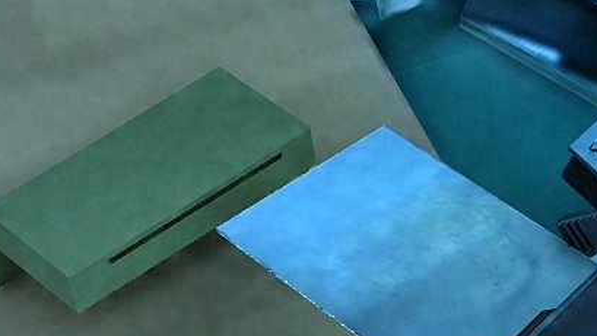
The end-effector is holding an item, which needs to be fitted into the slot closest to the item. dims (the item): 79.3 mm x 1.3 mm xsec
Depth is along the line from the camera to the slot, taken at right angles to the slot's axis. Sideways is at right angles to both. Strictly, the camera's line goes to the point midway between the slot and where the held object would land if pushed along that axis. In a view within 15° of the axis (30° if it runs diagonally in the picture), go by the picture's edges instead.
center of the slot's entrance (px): [196, 207]
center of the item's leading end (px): [301, 176]
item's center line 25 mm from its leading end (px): [344, 206]
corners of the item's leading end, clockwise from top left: [215, 228], [385, 124], [385, 127], [215, 230]
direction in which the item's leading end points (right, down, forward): [-0.58, -0.42, 0.70]
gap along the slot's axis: 27.3 mm
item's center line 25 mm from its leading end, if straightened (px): [345, 206]
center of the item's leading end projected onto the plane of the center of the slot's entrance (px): [255, 145]
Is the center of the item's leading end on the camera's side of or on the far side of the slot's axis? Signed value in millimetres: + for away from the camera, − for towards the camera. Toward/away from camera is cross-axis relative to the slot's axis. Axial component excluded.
6.4
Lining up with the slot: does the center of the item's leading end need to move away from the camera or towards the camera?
towards
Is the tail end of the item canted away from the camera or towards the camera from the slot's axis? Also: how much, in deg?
0 deg
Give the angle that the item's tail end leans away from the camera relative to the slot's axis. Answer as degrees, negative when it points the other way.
0
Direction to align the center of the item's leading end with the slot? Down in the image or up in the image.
down
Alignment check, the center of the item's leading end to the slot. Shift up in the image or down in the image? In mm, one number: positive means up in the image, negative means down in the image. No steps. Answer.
-31.3
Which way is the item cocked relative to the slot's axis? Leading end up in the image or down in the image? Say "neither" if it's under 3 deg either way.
neither
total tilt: 0 deg
